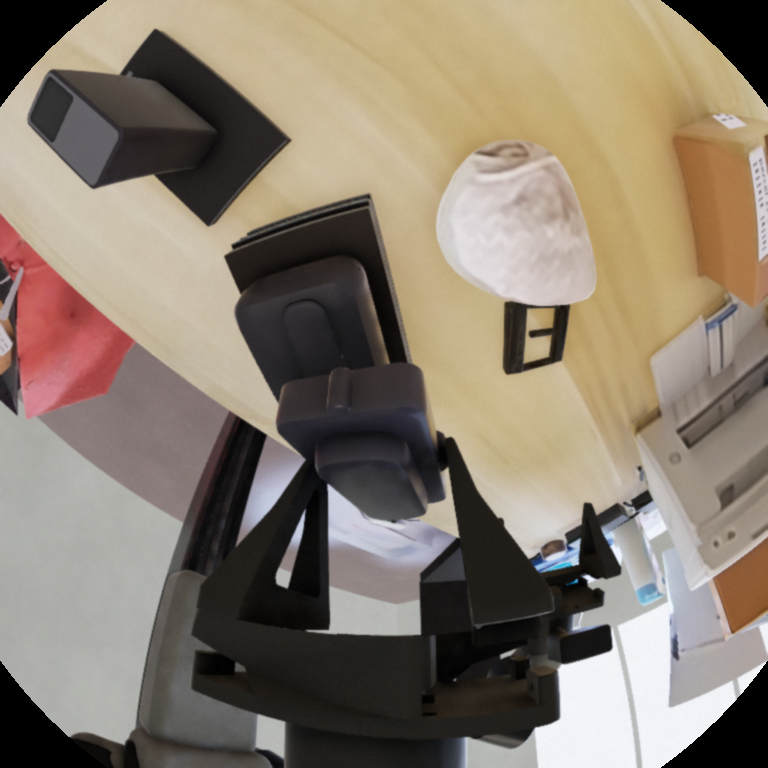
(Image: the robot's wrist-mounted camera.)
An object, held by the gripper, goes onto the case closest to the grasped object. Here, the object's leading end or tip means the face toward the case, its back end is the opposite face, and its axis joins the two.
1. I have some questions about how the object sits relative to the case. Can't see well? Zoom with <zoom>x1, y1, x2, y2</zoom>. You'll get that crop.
<zoom>160, 240, 550, 630</zoom>
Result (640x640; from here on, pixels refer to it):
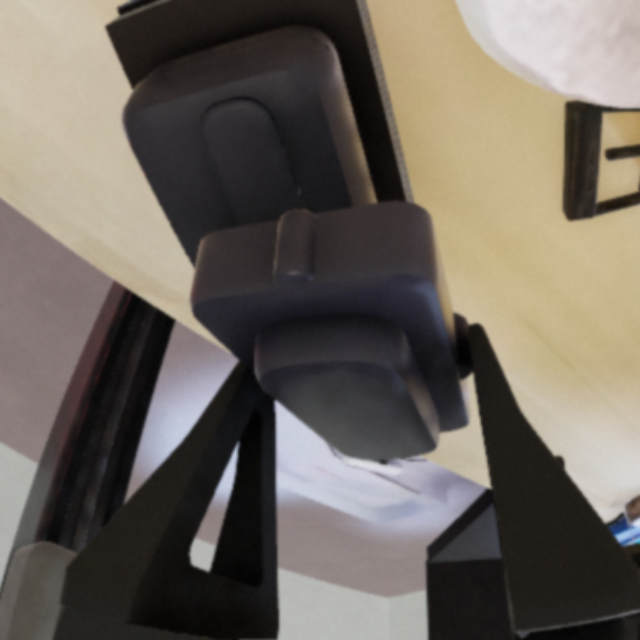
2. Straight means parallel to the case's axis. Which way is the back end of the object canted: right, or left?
It's canted right.
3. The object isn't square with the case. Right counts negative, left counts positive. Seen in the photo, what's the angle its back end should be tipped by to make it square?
2°
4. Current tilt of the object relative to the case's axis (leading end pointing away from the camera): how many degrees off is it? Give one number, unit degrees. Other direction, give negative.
-15
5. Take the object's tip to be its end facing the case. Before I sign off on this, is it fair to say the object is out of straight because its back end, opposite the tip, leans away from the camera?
Yes
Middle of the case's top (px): [277, 237]
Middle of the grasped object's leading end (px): [363, 333]
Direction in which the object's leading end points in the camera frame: [-0.02, -0.80, 0.60]
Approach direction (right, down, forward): [-0.01, -0.62, 0.78]
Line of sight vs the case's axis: 39°
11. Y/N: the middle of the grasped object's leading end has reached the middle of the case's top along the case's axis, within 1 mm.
No
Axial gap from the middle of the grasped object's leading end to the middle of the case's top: 4.10 cm
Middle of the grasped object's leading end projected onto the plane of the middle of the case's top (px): [362, 237]
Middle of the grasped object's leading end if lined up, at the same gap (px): [260, 332]
